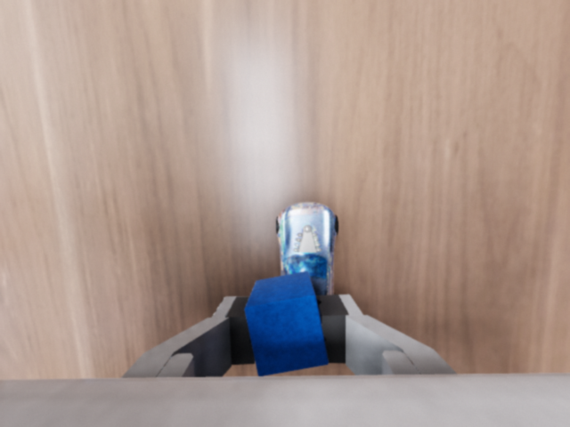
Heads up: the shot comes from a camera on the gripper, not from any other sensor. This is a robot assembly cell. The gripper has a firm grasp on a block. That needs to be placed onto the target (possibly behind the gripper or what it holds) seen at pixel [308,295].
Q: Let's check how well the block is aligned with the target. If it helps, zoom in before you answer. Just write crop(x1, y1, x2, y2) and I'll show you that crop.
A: crop(220, 250, 360, 390)
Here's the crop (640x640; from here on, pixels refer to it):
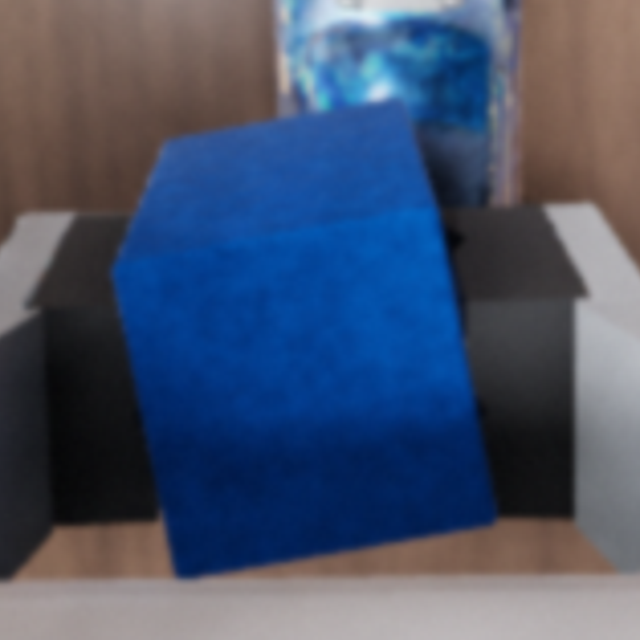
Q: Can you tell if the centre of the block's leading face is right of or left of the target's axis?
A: Left
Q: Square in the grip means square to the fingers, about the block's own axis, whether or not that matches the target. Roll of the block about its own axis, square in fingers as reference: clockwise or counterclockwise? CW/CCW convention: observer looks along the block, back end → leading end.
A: Counterclockwise
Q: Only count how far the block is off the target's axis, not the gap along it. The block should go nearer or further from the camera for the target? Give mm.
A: Further, 1.6 mm.
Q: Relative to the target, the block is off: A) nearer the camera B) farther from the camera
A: A
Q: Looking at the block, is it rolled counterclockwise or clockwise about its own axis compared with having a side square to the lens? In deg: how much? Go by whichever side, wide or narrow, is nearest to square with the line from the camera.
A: 11° counterclockwise
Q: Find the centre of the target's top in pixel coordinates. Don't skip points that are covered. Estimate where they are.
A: (403, 210)
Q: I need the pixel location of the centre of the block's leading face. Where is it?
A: (306, 233)
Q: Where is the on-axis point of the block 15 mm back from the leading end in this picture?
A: (305, 320)
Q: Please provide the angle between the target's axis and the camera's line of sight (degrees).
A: 30
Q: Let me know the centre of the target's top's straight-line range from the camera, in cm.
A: 10.7 cm
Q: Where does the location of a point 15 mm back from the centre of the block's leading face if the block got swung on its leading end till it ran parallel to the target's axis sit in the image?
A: (295, 331)
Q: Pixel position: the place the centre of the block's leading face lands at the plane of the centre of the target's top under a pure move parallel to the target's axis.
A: (310, 193)
